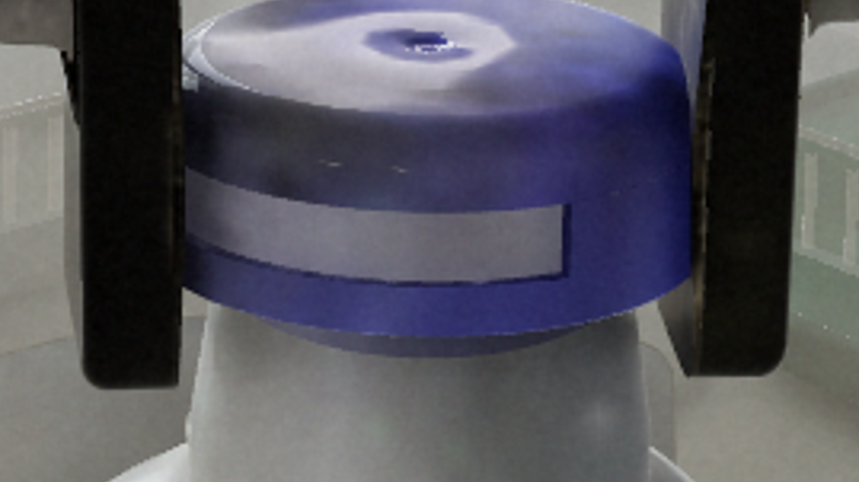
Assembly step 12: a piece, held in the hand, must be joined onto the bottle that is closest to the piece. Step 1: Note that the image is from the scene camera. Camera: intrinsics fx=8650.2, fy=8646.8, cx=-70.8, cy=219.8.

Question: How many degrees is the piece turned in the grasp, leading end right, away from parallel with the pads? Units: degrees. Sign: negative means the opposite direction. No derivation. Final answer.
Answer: -1
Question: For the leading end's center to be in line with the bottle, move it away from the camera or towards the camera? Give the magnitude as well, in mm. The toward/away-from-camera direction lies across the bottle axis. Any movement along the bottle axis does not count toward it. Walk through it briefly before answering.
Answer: Leading end at (422, 250), bottle at (423, 263)
Gap along the axis ≈ 3.6 mm
Pushed straight on, it lands at (421, 294)
Its miss has a component of 31.2 px towards the camera
Scale that way ≈ 6.2 px/mm
Offset = 31.2 / 6.2 = 5.0 mm
=> away, 5.0 mm
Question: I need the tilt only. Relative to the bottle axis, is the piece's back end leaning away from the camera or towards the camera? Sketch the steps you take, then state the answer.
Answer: If it were straight, the piece would be seen about 63° from end-on
It's seen about 72° from end-on
Its back end leans 72 - 63 = 9° away from the camera, so its leading end points towards the camera
=> away
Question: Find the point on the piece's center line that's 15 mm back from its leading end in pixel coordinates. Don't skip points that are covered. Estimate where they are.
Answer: (426, 53)
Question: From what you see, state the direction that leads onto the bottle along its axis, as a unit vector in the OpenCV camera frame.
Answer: [0.01, 0.89, 0.45]
